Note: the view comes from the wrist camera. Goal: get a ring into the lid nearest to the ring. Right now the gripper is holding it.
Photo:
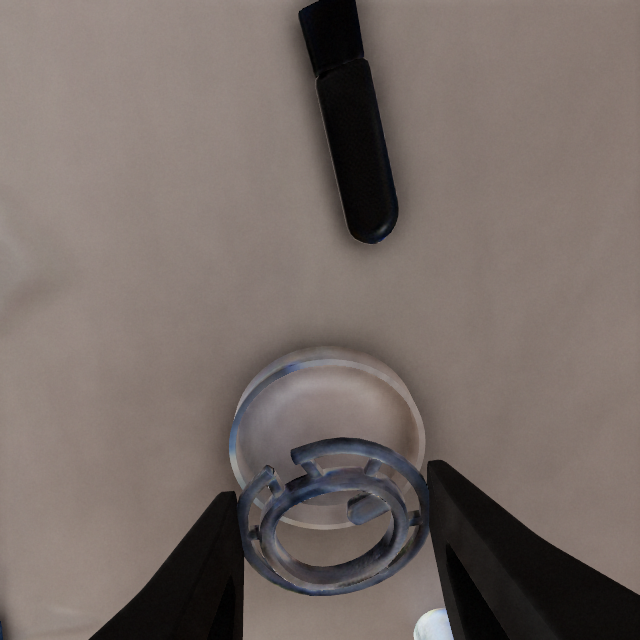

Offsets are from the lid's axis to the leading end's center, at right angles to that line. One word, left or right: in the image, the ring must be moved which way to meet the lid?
right
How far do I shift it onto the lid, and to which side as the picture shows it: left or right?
0.7 mm to the right
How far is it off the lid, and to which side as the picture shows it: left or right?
0.7 mm to the left
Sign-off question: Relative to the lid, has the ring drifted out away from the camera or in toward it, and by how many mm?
In toward the camera, 1.9 mm
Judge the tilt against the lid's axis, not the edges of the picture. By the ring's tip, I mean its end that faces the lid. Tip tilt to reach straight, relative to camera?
7° away from the camera.
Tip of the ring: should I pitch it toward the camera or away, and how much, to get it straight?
Away, 7°
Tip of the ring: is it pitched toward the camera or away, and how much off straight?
Toward, 7°
